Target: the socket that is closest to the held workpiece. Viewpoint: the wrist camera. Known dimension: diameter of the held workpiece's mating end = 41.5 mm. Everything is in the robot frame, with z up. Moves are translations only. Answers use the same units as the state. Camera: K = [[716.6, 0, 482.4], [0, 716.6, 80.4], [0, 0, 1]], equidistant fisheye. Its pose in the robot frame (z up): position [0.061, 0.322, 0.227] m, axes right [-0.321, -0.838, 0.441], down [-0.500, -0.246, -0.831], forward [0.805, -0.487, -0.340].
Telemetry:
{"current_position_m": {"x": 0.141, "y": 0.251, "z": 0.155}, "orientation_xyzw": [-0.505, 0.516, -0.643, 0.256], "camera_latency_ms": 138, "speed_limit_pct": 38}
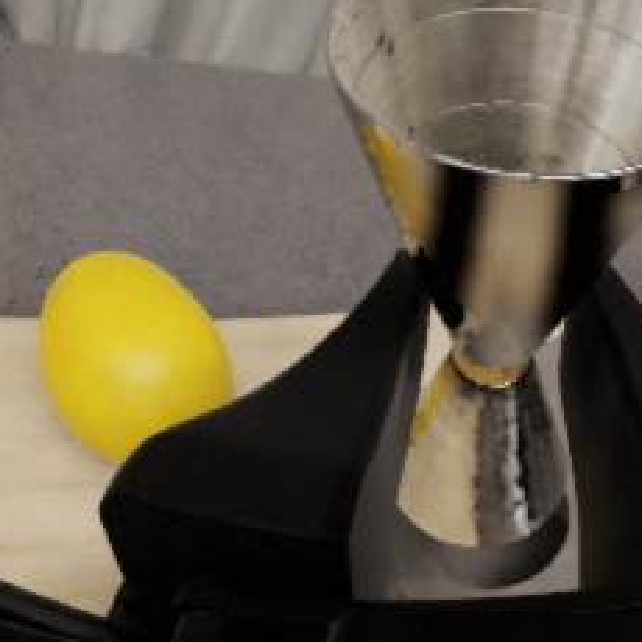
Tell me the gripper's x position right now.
0.141
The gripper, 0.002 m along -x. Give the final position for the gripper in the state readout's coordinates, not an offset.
{"x": 0.139, "y": 0.251, "z": 0.155}
